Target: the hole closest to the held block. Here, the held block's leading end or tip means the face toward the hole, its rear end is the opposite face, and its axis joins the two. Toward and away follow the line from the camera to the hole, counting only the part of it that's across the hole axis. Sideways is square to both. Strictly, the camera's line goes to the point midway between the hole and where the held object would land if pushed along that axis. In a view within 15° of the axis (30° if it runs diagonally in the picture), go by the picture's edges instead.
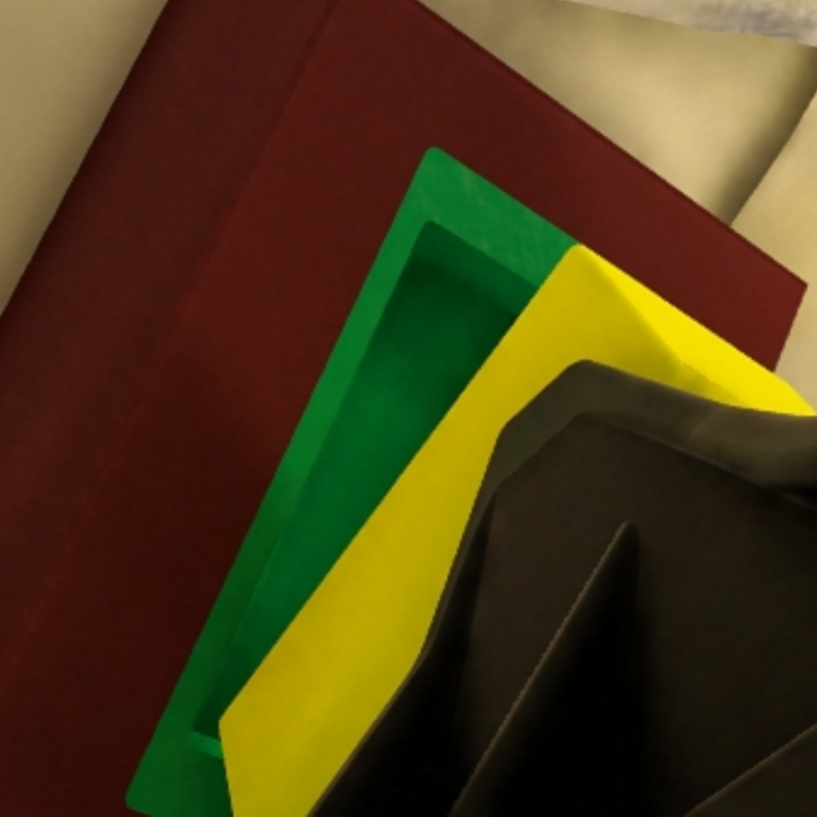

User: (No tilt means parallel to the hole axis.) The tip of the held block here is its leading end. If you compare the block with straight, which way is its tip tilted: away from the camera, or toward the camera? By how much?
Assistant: Away from the camera, 17 degrees
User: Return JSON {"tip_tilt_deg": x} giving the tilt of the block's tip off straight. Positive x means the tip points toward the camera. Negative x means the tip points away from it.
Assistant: {"tip_tilt_deg": -17}
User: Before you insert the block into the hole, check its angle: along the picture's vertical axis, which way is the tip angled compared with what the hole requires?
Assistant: Up
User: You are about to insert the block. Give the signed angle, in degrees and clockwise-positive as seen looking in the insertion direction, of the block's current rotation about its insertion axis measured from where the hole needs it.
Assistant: +2°
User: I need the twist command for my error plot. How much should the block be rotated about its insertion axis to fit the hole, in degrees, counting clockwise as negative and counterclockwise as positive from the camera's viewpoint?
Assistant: 2°
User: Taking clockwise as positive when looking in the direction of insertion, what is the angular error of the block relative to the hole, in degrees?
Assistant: 2°
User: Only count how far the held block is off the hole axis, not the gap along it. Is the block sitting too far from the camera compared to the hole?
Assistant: No
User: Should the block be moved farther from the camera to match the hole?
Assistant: Yes
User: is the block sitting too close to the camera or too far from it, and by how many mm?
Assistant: too close to the camera, 6 mm
